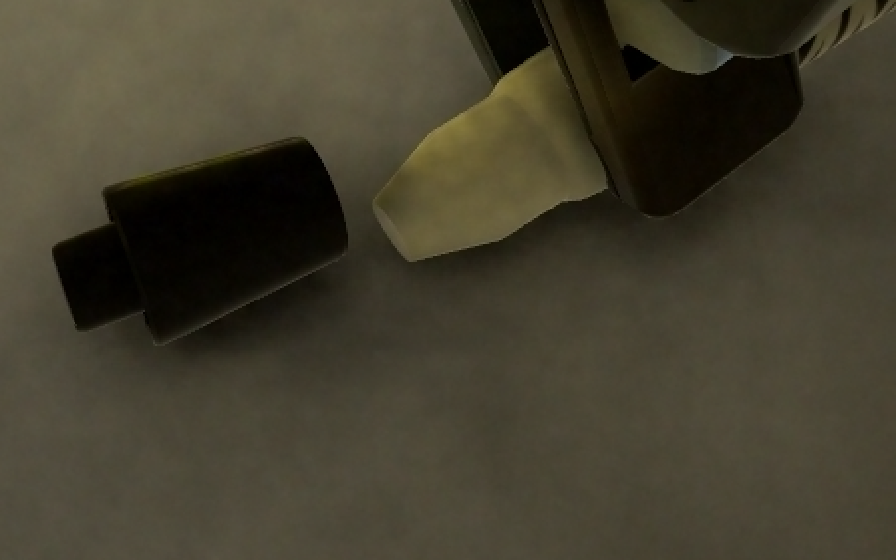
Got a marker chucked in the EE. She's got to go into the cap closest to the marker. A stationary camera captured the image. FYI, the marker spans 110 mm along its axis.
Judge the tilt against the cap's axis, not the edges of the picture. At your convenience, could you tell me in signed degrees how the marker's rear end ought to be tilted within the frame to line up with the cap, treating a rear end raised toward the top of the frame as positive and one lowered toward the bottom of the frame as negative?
-11°
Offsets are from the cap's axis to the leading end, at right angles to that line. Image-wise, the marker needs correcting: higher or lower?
Higher
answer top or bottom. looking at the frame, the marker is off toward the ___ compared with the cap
bottom
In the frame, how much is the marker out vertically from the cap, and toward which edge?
6.6 mm, toward the bottom edge
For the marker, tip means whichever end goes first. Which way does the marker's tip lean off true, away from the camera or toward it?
Away
